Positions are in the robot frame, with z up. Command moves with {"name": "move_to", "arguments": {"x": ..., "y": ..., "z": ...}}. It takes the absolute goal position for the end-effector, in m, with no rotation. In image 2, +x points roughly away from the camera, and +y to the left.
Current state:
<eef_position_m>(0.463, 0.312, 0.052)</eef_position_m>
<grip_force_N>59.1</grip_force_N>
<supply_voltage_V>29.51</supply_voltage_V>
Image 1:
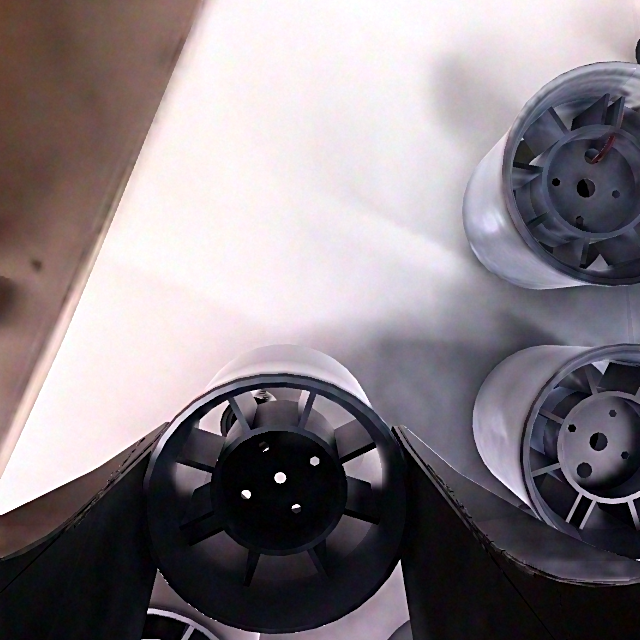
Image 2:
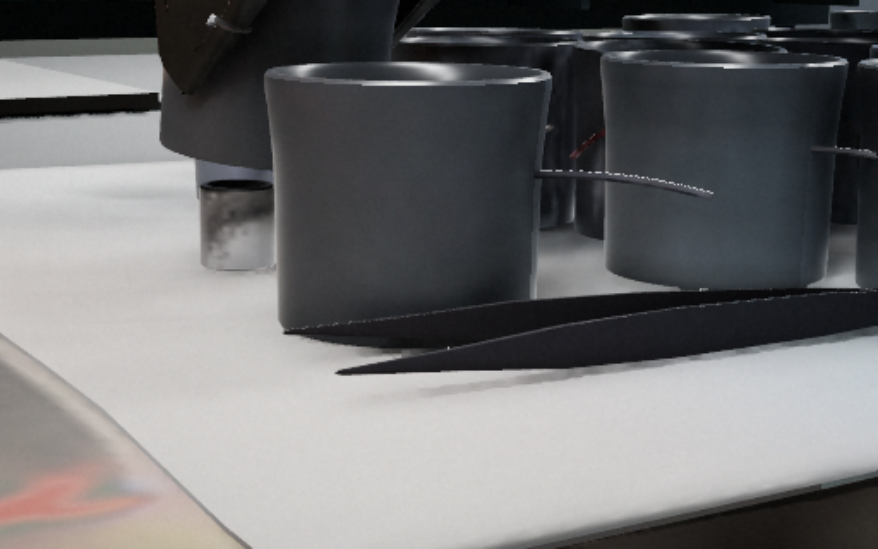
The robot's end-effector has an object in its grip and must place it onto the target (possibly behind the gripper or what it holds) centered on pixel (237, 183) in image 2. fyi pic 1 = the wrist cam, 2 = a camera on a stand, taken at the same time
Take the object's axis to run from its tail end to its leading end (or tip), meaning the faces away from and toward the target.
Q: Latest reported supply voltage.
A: 29.51 V
